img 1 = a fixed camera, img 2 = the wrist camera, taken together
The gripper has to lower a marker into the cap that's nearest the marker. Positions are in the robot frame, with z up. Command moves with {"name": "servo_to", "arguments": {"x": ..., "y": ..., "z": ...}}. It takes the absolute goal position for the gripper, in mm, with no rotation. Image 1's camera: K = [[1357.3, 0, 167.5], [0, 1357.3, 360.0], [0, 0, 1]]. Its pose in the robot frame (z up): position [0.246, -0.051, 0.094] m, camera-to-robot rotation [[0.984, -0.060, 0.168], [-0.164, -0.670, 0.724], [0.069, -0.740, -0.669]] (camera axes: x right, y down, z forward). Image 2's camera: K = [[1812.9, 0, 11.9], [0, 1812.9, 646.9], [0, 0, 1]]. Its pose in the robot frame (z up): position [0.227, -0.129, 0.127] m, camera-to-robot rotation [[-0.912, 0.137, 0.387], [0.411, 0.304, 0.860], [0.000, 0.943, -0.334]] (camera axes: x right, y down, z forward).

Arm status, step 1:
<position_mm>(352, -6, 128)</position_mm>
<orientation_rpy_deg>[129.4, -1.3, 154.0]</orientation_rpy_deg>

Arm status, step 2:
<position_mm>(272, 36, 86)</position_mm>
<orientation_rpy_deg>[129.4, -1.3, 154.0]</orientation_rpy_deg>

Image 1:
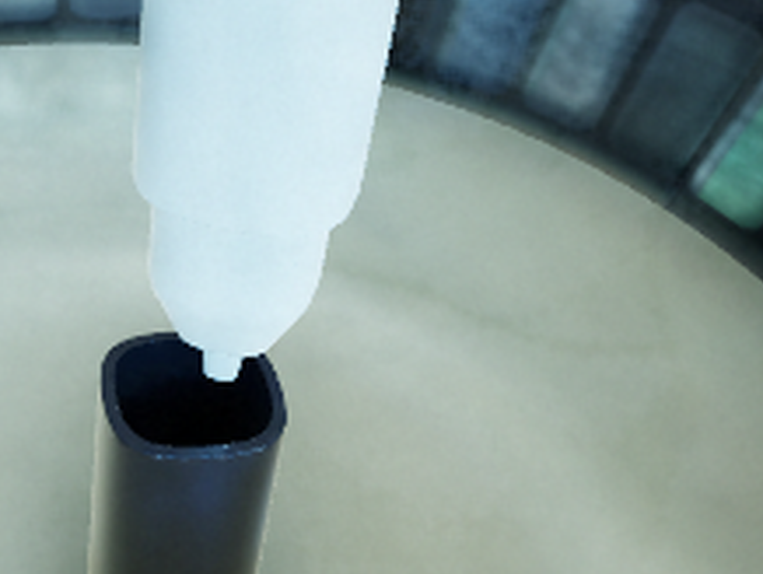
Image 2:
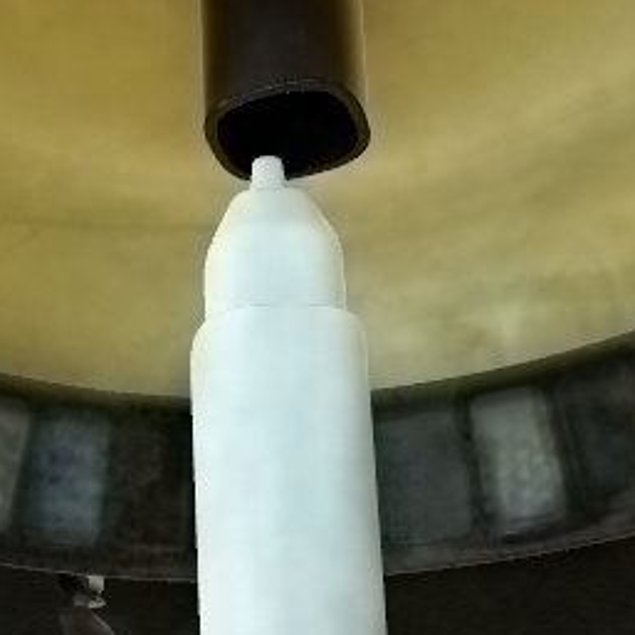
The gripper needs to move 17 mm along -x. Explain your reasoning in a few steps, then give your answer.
Now at (272, 36, 86)
Move by (-17, 0, 0)
x: 272 - 17 = 255
y: 36 + 0 = 36
z: 86 + 0 = 86
=> {"name": "servo_to", "arguments": {"x": 255, "y": 36, "z": 86}}

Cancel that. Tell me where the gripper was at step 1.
(352, -6, 128)

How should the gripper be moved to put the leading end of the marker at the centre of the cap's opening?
{"name": "servo_to", "arguments": {"x": 270, "y": 39, "z": 81}}

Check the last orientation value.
[129.4, -1.3, 154.0]
